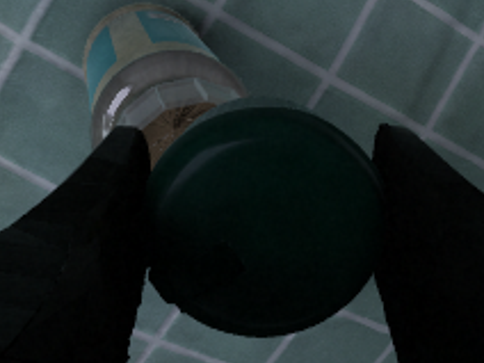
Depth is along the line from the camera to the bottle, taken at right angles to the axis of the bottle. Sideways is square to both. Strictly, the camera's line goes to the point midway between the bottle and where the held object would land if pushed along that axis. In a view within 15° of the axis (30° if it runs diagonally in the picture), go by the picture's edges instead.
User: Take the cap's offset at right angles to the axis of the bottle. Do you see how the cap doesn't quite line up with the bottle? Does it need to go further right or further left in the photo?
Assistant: It needs to go further left.
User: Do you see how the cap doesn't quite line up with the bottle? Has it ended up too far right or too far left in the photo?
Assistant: It's ended up too far right.
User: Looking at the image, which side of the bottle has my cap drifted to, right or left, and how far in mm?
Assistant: Right, 8.5 mm
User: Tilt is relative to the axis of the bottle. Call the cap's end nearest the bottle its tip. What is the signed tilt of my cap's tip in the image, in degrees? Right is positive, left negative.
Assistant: 10.9°
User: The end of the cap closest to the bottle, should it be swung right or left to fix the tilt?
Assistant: It should be swung left.
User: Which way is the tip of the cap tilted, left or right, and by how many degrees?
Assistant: Right, 10.9 degrees
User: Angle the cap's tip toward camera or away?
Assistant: toward
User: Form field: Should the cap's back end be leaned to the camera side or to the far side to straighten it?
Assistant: The back end should be leaned 12.0° to the far side.
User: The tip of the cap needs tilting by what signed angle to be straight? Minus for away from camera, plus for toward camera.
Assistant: +12.0°
